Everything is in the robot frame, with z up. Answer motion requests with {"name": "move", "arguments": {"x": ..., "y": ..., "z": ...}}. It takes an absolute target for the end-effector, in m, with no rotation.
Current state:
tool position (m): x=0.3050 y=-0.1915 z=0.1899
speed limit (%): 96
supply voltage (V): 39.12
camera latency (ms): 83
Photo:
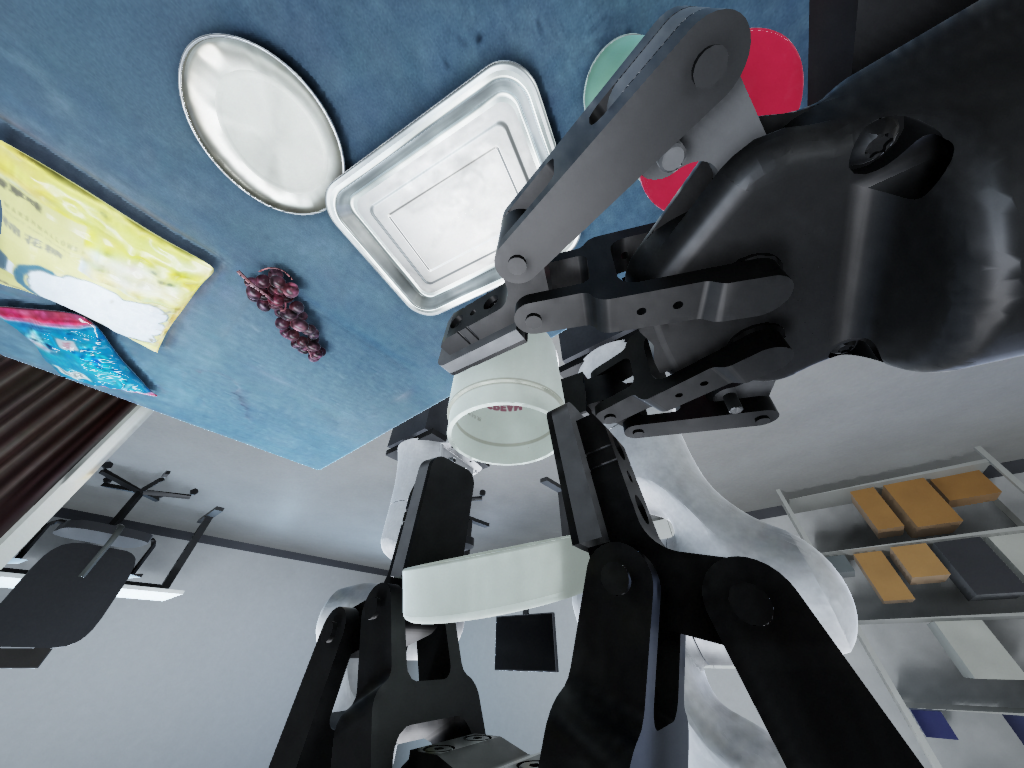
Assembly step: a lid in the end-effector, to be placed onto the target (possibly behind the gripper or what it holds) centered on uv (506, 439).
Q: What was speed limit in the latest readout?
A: 96%
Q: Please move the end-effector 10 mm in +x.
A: {"name": "move", "arguments": {"x": 0.3150, "y": -0.1915, "z": 0.1899}}
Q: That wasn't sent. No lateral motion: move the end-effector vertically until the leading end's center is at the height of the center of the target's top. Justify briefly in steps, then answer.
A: Now at x=0.3050 y=-0.1915 z=0.1899
Move by x=0.0000 y=0.0000 z=-0.0398
x: 0.3050 + 0.0000 = 0.3050
y: -0.1915 + 0.0000 = -0.1915
z: 0.1899 - 0.0398 = 0.1501
Final answer: {"name": "move", "arguments": {"x": 0.3050, "y": -0.1915, "z": 0.1501}}
